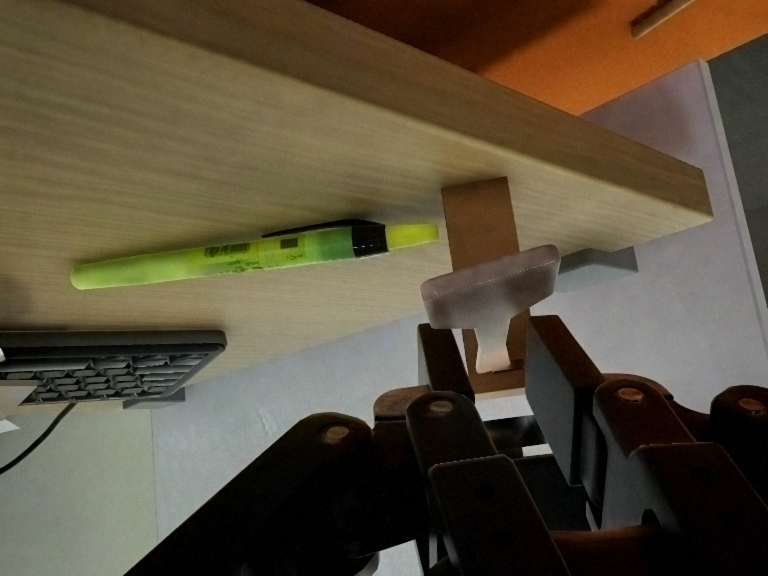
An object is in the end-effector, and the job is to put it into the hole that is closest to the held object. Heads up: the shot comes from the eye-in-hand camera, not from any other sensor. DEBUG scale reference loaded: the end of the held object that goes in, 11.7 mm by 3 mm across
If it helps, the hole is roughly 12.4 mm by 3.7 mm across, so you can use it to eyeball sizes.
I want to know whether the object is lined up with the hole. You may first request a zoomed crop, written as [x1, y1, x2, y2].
[430, 300, 560, 430]
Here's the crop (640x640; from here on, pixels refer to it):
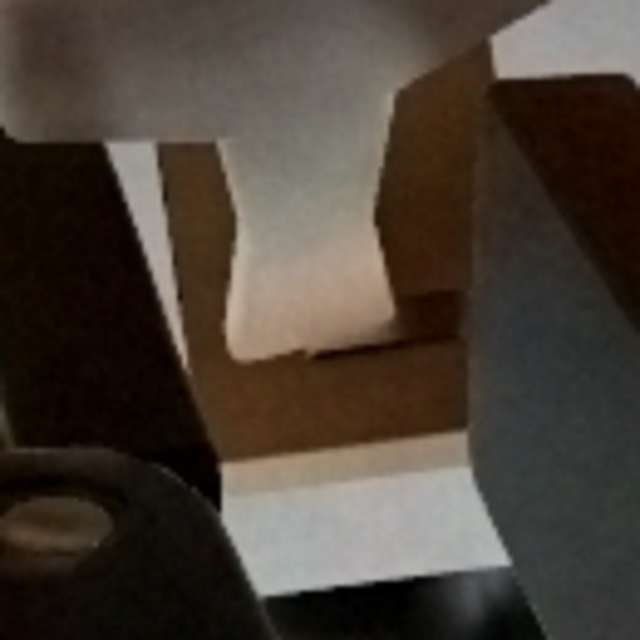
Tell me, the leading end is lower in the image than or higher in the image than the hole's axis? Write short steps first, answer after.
Leading end at [309, 324], hole at [384, 325]
Gap along the axis ≈ 8.6 mm
Pushed straight in, it lands at [312, 336]
Its miss has a component of 10.3 px toward the bottom of the picture
Scale that way ≈ 13.83 px/mm
Offset = 10.3 / 13.83 = 0.7 mm
So: Lower
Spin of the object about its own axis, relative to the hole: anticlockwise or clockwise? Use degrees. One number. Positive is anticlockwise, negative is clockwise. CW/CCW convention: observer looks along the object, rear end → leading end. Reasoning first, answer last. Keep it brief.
Across its leading end, its midline runs from [235, 345] to [384, 303]
Matched to the hole, that would run from [233, 335] to [386, 314]
So it's rolled about 8° anticlockwise
So: 8
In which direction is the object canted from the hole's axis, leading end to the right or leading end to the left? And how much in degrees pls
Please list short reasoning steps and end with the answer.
Leading end at [309, 324]
50 mm back along its center line: [305, 238]
If it were straight, that would be at [285, 236]
The difference has a component of 20.3 px to the right
At about 17.79 px/mm, that's 20.3 / 17.79 = 1.1 mm
Its rear end leans asin(1.1 / 50) = 1° that way, so its leading end points to the left
So: Left, 1 deg
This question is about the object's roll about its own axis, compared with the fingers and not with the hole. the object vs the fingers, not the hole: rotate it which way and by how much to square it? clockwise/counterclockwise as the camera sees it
clockwise, 11°
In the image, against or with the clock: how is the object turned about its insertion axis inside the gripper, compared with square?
against the clock
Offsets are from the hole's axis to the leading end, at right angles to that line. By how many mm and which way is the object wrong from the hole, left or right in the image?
5.1 mm left
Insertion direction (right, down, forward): [0.17, 0.20, 0.96]
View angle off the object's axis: 6 deg
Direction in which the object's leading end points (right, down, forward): [0.15, 0.20, 0.97]
